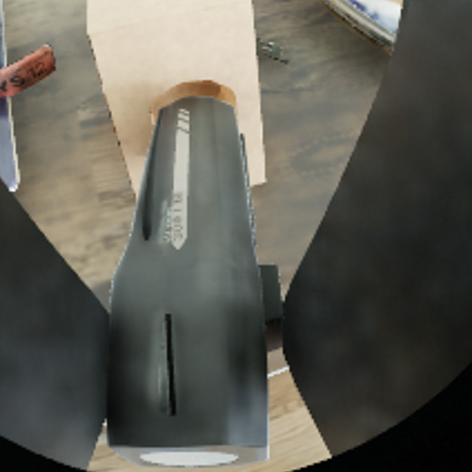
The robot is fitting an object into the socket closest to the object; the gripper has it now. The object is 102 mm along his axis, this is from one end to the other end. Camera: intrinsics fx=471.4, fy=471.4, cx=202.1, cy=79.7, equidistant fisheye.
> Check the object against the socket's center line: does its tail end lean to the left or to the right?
left
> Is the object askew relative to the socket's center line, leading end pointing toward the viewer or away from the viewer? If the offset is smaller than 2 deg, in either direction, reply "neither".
neither
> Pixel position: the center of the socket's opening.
(193, 120)
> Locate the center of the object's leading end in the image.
(197, 126)
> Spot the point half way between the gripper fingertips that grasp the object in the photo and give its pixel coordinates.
(194, 336)
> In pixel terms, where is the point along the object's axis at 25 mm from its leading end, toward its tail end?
(197, 181)
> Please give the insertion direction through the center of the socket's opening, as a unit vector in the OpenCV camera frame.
[-0.22, -0.49, 0.85]
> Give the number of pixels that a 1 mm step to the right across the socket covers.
3.0
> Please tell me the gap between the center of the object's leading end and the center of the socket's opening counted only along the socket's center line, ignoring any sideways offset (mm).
5 mm
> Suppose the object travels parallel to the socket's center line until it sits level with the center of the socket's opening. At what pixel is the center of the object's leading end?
(194, 117)
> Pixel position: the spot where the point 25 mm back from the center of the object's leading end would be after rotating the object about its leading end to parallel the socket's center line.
(215, 175)
